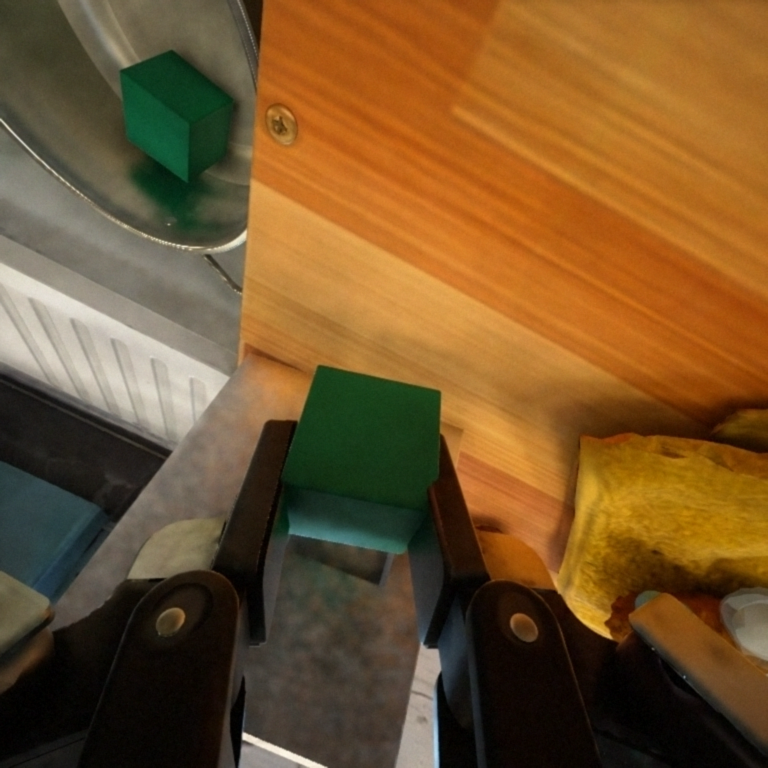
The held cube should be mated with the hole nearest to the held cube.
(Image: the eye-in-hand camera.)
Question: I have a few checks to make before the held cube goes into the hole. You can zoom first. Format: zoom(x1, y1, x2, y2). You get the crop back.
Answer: zoom(220, 390, 490, 660)
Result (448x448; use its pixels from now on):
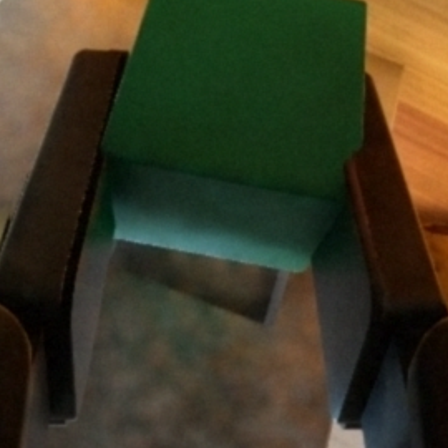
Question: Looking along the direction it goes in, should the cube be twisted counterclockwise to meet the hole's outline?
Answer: No.
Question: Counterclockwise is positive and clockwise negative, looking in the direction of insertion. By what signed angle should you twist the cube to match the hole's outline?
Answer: -10°
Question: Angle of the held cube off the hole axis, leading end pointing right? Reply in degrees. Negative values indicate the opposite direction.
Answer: -1
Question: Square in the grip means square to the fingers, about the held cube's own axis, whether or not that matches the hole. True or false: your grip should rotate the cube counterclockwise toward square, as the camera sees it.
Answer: True
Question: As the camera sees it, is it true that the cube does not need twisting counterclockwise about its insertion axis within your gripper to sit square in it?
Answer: No
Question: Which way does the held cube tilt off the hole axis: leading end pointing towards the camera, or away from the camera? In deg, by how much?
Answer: 1° towards
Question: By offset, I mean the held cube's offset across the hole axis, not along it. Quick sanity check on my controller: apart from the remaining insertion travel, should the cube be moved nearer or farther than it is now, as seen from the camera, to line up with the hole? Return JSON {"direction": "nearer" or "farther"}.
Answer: {"direction": "nearer"}
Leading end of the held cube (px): [222, 161]
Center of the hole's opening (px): [216, 202]
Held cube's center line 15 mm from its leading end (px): [235, 118]
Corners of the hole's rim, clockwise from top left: [169, 98], [321, 154], [273, 328], [92, 258]
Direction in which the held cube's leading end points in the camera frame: [-0.18, 0.61, 0.77]
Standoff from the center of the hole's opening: 12 mm
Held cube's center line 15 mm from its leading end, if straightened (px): [234, 119]
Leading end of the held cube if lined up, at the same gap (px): [224, 176]
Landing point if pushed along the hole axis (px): [215, 188]
